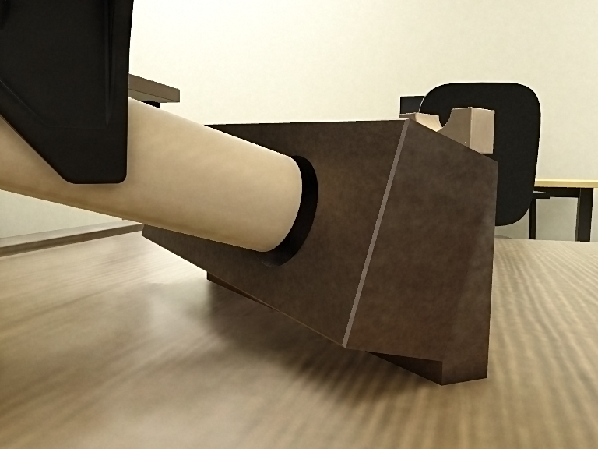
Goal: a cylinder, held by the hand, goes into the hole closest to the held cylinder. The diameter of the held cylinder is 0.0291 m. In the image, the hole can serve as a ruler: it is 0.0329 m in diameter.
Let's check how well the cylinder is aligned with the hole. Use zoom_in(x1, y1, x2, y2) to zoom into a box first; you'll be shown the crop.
zoom_in(100, 70, 360, 330)
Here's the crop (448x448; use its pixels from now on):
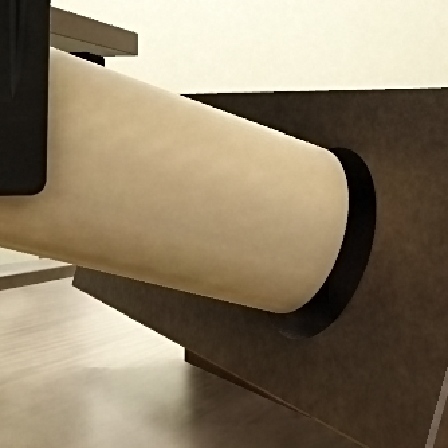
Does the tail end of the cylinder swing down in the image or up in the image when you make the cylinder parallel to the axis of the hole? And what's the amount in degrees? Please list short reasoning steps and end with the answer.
Leading end at (297, 230)
30 mm back along its center line: (135, 181)
If it were straight, that would be at (135, 180)
The difference has a component of 0.2 px down in the image
At about 6.56 px/mm, that's 0.2 / 6.56 = 0.0 mm
Its tail end leans asin(0.0 / 30) = 0° that way
=> 0°
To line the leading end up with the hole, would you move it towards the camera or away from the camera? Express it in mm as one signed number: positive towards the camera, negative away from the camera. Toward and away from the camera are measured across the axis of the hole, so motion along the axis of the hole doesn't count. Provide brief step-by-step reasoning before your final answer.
Leading end at (297, 230), hole at (314, 242)
Gap along the axis ≈ 0.9 mm
Pushed straight in, it lands at (301, 231)
Its miss has a component of 15.3 px away from the camera
Scale that way ≈ 3.07 px/mm
Offset = 15.3 / 3.07 = 5.0 mm
=> 5.0
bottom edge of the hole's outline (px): (285, 336)
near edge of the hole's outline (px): (368, 259)
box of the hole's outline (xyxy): [261, 147, 375, 339]
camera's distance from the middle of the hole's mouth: 15.4 cm
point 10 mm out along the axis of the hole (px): (263, 227)
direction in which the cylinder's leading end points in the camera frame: [0.79, 0.23, 0.56]
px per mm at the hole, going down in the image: 6.0
